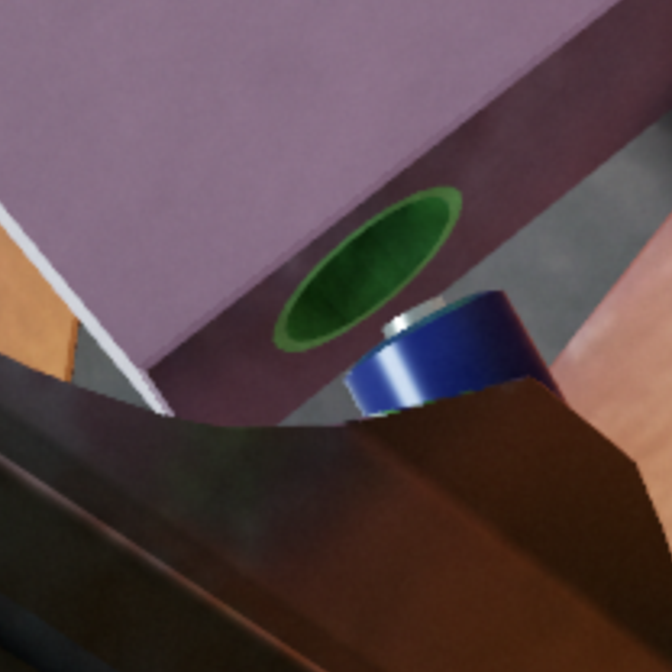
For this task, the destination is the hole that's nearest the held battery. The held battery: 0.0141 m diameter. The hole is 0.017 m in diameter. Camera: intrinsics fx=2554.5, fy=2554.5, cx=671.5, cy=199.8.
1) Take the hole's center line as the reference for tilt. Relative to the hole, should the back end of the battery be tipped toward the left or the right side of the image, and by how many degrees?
Toward the right side, 11.5 degrees

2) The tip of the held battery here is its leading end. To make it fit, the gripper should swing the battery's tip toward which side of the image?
Left

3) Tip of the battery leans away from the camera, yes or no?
No

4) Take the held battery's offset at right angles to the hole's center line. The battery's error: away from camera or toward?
Toward the camera.

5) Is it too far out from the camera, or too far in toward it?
Too far in toward the camera, 8.8 mm.

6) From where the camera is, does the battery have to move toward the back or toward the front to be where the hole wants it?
back
